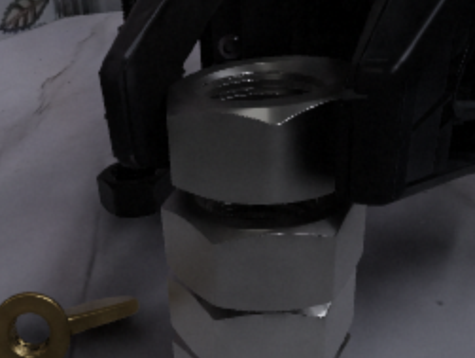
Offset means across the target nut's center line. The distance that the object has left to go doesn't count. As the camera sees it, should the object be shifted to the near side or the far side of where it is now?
the near side
